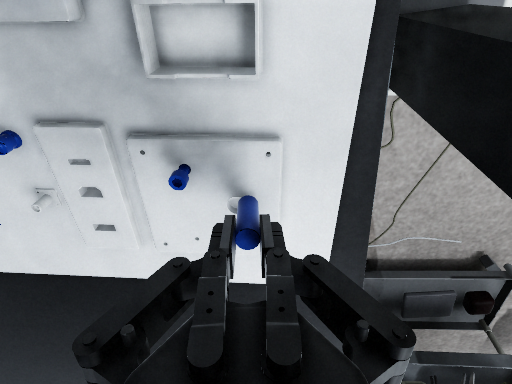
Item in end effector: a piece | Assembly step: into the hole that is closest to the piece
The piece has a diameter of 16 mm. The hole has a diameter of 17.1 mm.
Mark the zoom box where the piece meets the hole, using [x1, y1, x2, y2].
[190, 160, 290, 260]
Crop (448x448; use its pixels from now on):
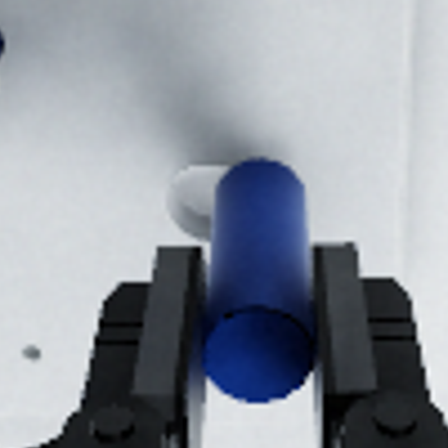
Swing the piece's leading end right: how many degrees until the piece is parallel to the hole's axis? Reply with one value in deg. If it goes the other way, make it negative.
3
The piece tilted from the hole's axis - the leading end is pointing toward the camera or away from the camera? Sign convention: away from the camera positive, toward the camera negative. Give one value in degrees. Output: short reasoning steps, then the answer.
If it were straight, the piece would be seen about 37° from end-on
It's seen about 27° from end-on
Its rear end leans 37 - 27 = 10° toward the camera, so its leading end points away from the camera
Answer: 10
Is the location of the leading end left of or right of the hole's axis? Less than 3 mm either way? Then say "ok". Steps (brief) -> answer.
Leading end at (260, 199), hole at (213, 204)
Gap along the axis ≈ 3.3 mm
Pushed straight in, it lands at (262, 187)
Its miss has a component of 44.6 px right
Scale that way ≈ 5.71 px/mm
Offset = 44.6 / 5.71 = 7.8 mm
Answer: Right
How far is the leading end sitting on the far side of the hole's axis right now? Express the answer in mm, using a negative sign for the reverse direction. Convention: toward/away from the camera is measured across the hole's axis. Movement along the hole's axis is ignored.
-5.4
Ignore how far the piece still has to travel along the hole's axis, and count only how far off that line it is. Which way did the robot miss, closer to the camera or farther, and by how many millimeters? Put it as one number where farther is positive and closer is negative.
-5.4 mm
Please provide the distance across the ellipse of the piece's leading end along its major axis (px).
93 px
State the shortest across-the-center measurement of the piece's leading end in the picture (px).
83 px
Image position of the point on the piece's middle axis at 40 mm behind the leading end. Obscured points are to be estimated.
(258, 323)
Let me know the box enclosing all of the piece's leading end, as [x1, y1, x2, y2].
[213, 157, 306, 240]
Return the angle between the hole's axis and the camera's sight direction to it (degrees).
38°
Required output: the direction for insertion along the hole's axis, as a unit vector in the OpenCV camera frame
[0.06, -0.56, 0.82]
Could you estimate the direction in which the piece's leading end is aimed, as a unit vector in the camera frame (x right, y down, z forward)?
[-0.02, -0.41, 0.91]
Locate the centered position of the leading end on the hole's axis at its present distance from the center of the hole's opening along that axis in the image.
(211, 216)
